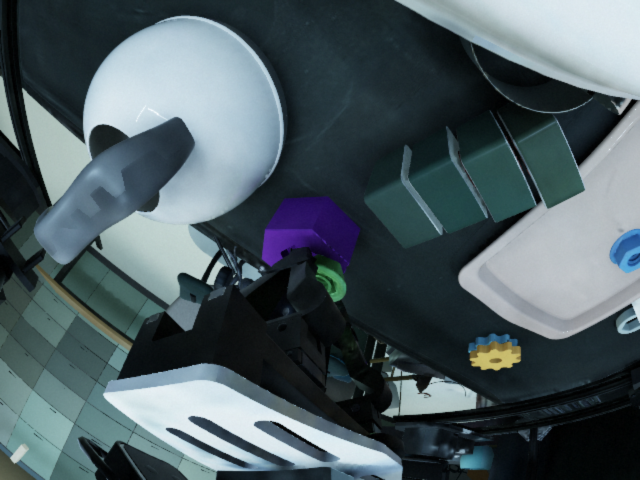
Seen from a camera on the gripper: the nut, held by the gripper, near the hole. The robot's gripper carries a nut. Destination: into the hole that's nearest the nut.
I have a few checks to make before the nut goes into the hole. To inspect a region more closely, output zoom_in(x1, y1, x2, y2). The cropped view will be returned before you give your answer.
zoom_in(260, 160, 440, 340)
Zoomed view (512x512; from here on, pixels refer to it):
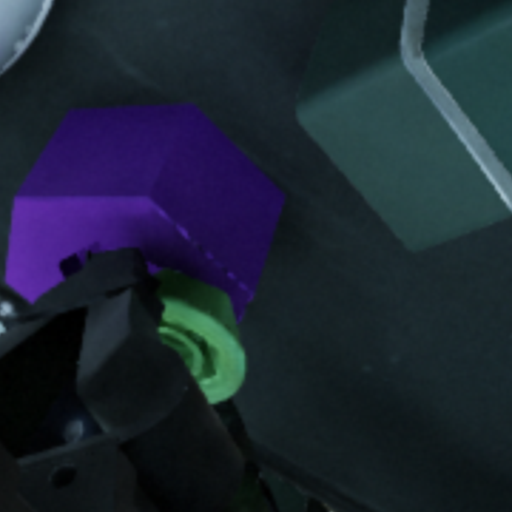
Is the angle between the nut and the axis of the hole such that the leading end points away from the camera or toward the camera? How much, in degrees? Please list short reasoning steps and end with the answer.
If it were straight, the nut would be seen about 55° from end-on
It's seen about 49° from end-on
Its rear end leans 55 - 49 = 6° toward the camera, so its leading end points away from the camera
So: Away, 6°
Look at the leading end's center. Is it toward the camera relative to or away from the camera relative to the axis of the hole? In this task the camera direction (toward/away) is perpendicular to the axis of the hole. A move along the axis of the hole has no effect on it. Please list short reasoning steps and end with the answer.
Leading end at [182, 312], hole at [119, 289]
Gap along the axis ≈ 2.5 mm
Pushed straight in, it lands at [186, 304]
Its miss has a component of 12.7 px toward the camera
Scale that way ≈ 2.6 px/mm
Offset = 12.7 / 2.6 = 4.9 mm
So: Toward
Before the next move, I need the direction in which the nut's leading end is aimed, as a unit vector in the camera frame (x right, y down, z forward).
[0.30, -0.63, 0.71]
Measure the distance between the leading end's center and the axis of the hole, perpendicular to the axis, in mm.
15.9 mm
